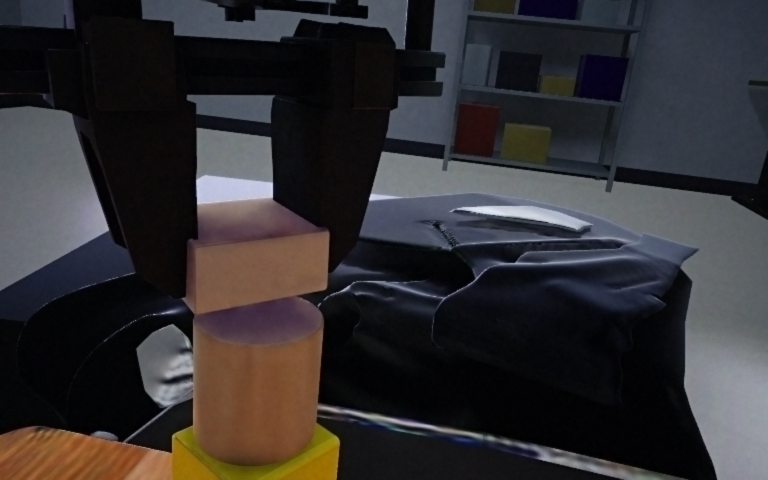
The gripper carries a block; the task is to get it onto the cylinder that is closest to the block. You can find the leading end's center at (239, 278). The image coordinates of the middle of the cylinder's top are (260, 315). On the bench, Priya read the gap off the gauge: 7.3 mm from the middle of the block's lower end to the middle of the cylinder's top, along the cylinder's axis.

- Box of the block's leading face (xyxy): [153, 249, 328, 317]
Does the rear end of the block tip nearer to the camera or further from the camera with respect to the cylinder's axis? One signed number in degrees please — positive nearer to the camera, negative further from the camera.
1
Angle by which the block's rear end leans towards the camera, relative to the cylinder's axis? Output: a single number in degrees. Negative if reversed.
1
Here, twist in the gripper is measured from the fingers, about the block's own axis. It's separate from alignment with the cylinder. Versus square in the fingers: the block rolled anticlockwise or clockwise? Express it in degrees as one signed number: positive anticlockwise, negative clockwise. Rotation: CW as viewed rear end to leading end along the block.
1
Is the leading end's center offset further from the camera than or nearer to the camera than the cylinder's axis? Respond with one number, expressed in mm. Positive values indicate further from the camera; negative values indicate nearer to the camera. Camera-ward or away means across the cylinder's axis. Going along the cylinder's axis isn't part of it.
3.9
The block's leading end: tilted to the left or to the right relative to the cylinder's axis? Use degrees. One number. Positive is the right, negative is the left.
1
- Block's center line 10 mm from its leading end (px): (239, 237)
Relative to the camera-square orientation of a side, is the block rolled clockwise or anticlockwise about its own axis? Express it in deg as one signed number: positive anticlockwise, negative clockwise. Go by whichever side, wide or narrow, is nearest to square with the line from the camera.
22
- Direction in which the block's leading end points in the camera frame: [-0.08, 0.94, 0.32]
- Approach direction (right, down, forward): [-0.10, 0.95, 0.30]
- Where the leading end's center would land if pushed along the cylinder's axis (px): (238, 307)
